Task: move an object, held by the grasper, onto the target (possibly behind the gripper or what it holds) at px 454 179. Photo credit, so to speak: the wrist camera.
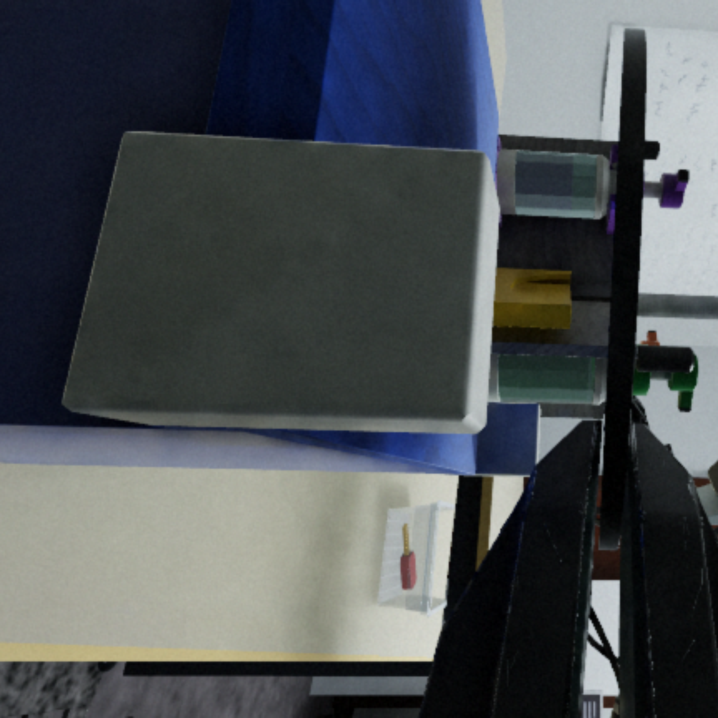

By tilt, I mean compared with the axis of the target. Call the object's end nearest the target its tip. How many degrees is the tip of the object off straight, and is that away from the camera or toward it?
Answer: 4.5°, away from the camera
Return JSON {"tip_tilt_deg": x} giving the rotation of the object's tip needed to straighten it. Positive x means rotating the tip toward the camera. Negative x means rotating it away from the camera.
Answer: {"tip_tilt_deg": 4.5}
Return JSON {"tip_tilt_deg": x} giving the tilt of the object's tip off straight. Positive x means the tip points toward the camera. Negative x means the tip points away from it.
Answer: {"tip_tilt_deg": -4.5}
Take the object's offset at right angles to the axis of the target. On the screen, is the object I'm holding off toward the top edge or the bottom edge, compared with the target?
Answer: bottom
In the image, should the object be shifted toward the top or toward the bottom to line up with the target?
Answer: Toward the top
